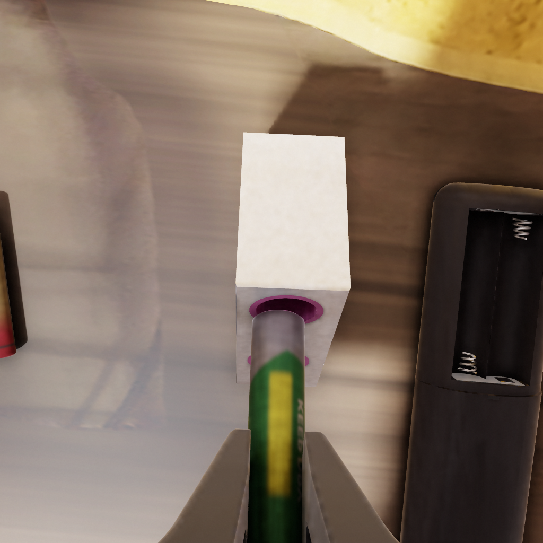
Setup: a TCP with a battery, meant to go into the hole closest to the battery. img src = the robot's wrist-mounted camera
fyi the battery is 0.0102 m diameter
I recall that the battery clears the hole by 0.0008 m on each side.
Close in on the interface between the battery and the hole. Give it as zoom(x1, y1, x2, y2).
zoom(150, 250, 410, 510)
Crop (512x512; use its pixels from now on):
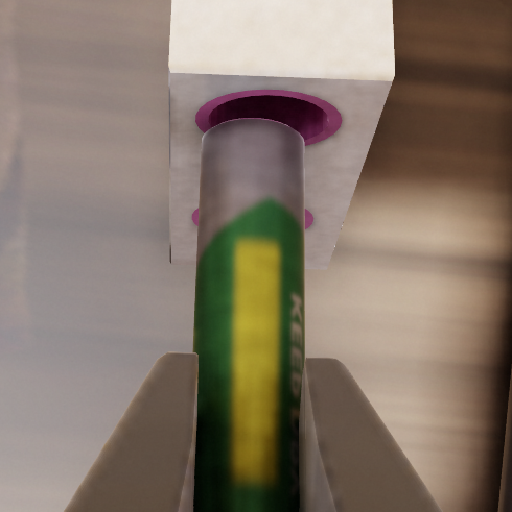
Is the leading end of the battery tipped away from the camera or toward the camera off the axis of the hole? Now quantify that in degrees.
2.3° away
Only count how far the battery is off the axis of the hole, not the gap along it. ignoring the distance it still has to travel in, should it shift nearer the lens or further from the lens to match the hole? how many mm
nearer the lens, 2.3 mm
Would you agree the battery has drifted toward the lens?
No
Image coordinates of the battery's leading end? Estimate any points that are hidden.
(252, 137)
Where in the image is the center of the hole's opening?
(268, 121)
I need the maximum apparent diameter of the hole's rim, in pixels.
121
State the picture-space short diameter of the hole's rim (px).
49
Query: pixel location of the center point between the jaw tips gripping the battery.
(248, 409)
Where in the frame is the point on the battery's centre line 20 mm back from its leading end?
(249, 332)
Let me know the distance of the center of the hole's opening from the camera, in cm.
12.6 cm
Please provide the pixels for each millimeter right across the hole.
10.1
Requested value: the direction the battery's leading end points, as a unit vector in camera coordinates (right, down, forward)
[0.02, -0.87, 0.50]
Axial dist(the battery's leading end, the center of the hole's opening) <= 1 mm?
yes
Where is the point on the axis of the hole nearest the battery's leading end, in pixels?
(268, 128)
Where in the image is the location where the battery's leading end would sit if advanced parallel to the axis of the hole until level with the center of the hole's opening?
(253, 130)
